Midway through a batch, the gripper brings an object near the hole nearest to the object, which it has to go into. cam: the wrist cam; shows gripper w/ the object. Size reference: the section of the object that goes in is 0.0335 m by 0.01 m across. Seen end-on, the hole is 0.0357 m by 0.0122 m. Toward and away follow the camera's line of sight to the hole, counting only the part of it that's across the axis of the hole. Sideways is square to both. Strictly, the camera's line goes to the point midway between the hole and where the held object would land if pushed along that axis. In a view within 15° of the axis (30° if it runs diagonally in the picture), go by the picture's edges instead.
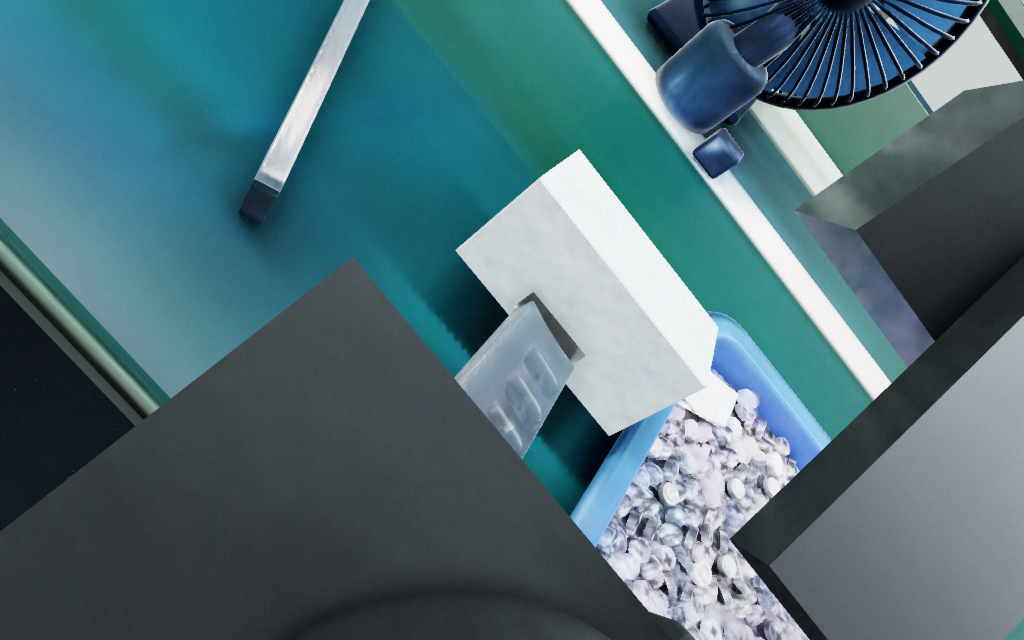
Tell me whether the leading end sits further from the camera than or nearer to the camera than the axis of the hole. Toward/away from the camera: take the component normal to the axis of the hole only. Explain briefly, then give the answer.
Leading end at [544, 338], hole at [549, 331]
Gap along the axis ≈ 12.0 mm
Pushed straight in, it lands at [553, 326]
Its miss has a component of 6.3 px nearer to the camera
Scale that way ≈ 1.99 px/mm
Offset = 6.3 / 1.99 = 3.2 mm
Answer: Nearer
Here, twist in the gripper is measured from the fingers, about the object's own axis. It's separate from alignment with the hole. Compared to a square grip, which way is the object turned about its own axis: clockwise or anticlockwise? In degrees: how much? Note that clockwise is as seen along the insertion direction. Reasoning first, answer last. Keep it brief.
Across its leading end, its midline runs from [523, 304] to [565, 371]
Square in the fingers, that would run from [519, 307] to [569, 369]
So it's rolled about 8° clockwise
Answer: 8° clockwise
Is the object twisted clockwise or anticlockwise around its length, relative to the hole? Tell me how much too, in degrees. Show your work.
Across its leading end, its midline runs from [523, 304] to [565, 371]
Matched to the hole, that would run from [519, 307] to [570, 369]
So it's rolled about 8° clockwise
Answer: 8° clockwise
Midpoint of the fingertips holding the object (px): [410, 532]
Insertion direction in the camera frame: [0.36, -0.42, 0.83]
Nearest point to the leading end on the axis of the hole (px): [540, 343]
